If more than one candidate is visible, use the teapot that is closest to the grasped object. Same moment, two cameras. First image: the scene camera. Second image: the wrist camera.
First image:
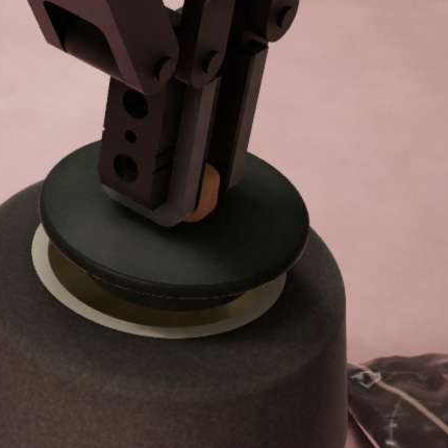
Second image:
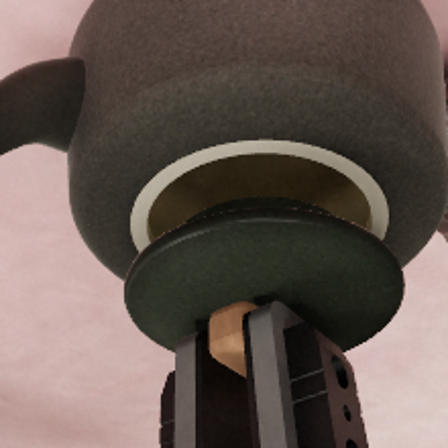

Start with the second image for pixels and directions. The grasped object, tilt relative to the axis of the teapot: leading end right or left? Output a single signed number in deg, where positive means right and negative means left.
0
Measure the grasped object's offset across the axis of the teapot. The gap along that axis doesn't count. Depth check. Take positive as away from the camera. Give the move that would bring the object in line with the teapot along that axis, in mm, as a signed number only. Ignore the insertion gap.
-4.0
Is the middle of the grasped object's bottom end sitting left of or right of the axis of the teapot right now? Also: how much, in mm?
Right, 0.2 mm
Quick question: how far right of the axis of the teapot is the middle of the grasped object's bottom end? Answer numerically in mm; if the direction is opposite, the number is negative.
0.2
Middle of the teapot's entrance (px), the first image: [159, 256]
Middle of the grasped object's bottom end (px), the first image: [169, 254]
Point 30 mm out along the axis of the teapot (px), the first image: [173, 147]
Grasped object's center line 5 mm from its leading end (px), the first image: [171, 236]
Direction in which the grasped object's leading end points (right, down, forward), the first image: [-0.10, 0.80, 0.59]
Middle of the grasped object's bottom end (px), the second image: [261, 255]
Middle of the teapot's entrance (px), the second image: [258, 232]
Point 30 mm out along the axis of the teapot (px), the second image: [264, 351]
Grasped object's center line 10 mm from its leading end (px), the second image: [262, 292]
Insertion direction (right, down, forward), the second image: [-0.01, -0.77, 0.64]
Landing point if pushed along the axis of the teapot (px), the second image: [260, 242]
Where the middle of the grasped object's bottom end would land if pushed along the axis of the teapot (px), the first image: [167, 267]
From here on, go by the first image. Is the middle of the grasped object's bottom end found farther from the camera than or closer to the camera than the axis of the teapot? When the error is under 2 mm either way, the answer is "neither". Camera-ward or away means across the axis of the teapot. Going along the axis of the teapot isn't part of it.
Closer
